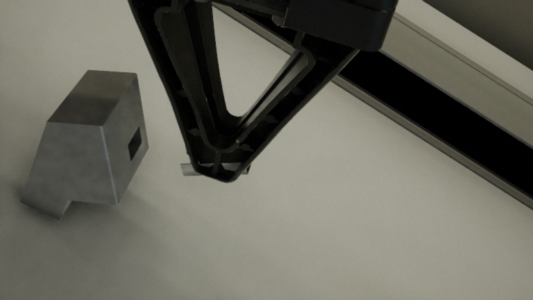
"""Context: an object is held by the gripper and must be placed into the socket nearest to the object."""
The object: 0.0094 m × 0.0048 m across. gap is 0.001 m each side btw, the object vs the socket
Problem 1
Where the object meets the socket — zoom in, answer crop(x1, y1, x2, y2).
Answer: crop(100, 80, 220, 200)
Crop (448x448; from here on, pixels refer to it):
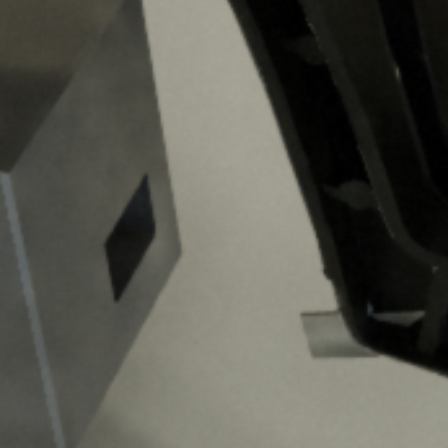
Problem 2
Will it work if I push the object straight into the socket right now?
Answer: Not yet. Tilt the object's back end 6.3° toward the bottom of the picture and 5.6° away from the viewer, pivoting on its leading end. Move the object 4.6 mm toward the top of the picture and 5.2 mm away from the viewer. Then guide it straight in.
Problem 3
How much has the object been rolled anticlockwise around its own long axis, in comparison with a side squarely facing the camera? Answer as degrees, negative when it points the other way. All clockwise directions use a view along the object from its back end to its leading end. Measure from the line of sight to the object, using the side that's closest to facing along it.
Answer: 34.3
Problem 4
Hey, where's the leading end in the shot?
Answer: [322, 306]
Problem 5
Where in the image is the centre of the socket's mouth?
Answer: [131, 238]
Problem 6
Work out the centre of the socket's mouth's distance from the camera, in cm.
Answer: 22.6 cm
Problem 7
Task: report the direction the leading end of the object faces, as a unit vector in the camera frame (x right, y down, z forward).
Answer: [-0.97, 0.03, 0.25]
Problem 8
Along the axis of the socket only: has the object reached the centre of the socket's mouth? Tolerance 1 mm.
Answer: No
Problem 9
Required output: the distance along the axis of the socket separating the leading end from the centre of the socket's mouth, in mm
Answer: 19.6 mm
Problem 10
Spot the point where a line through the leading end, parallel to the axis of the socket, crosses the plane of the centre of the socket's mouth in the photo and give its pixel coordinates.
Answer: [105, 288]
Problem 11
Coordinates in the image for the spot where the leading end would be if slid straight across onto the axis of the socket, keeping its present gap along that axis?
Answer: [342, 255]
